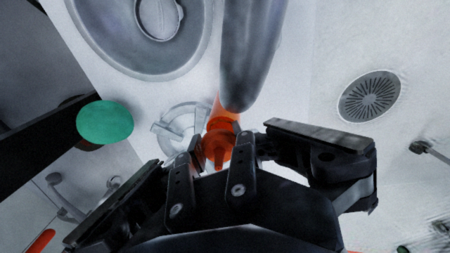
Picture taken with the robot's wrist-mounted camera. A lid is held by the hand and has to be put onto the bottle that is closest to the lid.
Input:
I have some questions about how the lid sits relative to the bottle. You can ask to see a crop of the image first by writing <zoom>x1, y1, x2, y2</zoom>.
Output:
<zoom>180, 90, 280, 190</zoom>
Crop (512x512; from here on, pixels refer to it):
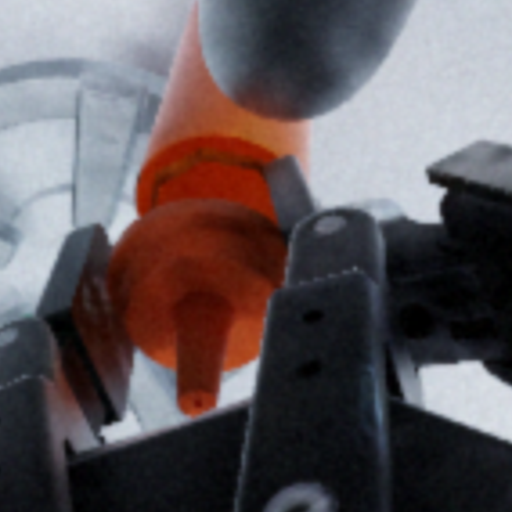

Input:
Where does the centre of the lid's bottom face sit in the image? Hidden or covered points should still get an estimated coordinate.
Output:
(203, 274)

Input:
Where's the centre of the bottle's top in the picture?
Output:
(218, 219)

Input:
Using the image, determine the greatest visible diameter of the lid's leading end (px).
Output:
191 px

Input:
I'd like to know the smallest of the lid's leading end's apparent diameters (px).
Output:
151 px

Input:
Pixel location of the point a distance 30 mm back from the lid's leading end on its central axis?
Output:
(206, 396)

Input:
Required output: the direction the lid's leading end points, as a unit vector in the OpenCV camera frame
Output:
[-0.04, -0.53, 0.85]

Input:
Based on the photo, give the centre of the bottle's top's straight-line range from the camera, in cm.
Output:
16.3 cm

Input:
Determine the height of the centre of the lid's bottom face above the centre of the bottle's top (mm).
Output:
13.7 mm

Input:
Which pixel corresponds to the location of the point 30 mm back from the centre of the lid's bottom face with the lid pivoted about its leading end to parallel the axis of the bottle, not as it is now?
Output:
(189, 395)

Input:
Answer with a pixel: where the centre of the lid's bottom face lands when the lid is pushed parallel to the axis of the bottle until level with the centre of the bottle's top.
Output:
(208, 231)

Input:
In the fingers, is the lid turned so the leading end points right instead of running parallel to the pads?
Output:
Yes

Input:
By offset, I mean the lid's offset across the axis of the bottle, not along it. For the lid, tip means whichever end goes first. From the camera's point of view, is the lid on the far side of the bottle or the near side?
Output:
The far side

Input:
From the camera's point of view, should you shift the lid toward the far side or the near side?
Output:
The near side
